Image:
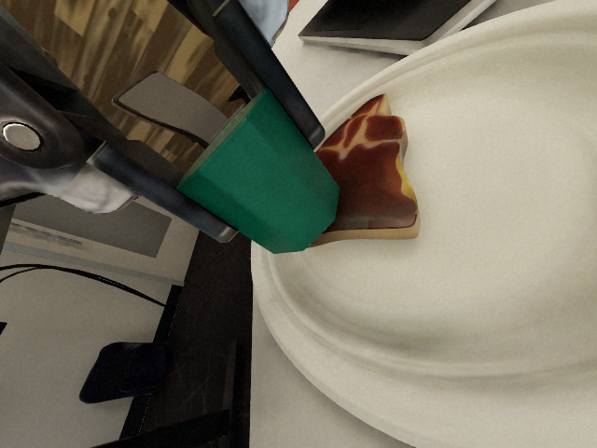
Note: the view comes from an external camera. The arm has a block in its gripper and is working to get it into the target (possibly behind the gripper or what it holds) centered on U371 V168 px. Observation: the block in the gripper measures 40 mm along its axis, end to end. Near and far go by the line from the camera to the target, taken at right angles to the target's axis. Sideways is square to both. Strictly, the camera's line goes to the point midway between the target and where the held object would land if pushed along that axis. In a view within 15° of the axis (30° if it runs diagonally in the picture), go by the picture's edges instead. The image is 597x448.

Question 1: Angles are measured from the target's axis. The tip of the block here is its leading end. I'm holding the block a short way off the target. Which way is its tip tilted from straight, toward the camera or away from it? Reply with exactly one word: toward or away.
toward
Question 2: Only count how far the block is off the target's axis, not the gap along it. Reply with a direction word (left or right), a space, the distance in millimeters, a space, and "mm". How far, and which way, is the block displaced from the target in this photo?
left 34.5 mm
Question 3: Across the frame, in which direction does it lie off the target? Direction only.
left
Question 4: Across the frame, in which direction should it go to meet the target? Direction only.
right
